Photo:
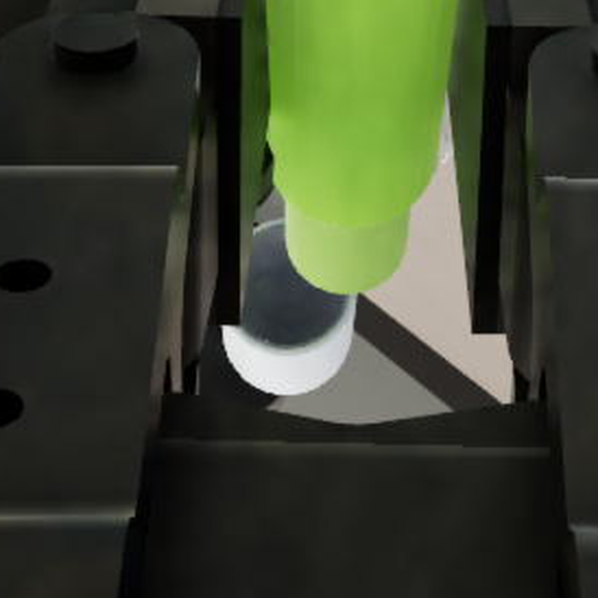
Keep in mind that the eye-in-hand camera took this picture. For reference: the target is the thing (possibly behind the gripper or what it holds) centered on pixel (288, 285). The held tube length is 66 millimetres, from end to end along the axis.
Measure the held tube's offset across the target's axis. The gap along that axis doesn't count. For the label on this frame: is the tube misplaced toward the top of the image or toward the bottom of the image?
Bottom
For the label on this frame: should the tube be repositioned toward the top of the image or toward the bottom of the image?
Top
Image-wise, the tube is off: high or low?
Low
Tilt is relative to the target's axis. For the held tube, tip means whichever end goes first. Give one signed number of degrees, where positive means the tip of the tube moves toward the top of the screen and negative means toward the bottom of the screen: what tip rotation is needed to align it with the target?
8
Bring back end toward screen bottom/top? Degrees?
Toward screen bottom, 8°
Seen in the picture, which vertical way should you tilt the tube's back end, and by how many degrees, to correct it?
Down, 8°
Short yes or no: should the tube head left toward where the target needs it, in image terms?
Yes
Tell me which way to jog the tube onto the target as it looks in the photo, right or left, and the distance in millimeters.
Left, 5.4 millimeters
